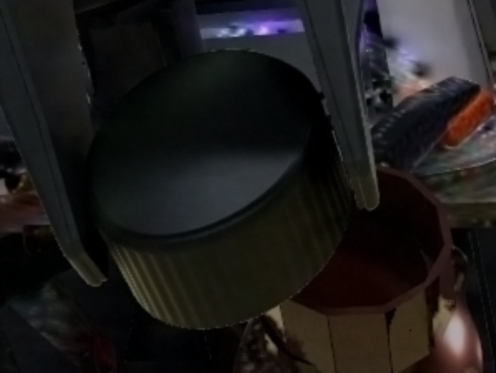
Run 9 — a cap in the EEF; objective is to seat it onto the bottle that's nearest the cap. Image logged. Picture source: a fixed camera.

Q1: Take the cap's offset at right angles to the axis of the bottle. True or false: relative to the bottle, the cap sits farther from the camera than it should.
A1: False
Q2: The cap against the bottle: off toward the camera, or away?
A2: toward the camera
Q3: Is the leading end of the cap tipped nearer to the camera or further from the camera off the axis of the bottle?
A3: Further
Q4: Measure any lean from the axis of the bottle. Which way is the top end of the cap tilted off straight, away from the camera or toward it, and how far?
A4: Toward the camera, 3 degrees
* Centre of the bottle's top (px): (348, 231)
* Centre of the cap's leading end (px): (238, 224)
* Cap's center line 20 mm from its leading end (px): (200, 137)
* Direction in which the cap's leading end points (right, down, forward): [0.31, 0.79, 0.54]
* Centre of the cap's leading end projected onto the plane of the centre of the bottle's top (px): (248, 273)
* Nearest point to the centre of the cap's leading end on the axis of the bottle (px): (342, 182)
